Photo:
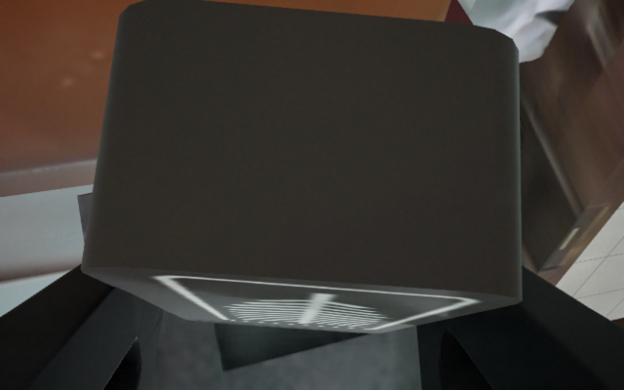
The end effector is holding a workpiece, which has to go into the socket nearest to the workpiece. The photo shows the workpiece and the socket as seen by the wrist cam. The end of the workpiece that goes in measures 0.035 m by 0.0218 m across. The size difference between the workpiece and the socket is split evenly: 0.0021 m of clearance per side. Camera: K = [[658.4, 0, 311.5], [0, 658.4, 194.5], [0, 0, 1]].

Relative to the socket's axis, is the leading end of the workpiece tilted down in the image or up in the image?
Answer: Up

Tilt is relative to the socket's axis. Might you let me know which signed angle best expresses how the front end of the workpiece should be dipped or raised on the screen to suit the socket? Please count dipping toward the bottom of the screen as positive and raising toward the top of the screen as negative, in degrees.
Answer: +7°

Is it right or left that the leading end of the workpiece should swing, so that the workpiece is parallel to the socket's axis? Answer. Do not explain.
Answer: Left

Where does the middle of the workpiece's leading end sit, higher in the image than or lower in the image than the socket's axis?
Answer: Higher

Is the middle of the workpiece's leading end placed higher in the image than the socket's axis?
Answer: Yes

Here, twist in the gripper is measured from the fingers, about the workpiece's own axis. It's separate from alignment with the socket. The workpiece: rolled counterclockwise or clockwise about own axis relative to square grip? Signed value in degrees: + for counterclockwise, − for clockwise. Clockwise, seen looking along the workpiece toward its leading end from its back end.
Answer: -1

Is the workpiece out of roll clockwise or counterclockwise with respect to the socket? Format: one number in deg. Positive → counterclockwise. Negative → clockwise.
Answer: -18

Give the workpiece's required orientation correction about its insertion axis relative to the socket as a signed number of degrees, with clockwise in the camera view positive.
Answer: -18°

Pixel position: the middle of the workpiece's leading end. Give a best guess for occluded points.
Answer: (288, 268)

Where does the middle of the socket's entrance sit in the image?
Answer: (309, 278)

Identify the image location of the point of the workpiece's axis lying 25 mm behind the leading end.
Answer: (290, 246)

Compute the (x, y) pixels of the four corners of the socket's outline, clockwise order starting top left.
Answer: (194, 237), (386, 195), (425, 319), (223, 371)

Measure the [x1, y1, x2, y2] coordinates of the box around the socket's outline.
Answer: [194, 195, 425, 371]

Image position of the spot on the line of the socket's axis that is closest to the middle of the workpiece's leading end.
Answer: (310, 274)

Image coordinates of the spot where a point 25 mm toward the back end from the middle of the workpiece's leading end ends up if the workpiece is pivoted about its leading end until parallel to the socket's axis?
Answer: (296, 227)

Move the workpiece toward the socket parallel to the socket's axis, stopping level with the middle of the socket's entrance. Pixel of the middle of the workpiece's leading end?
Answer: (287, 272)
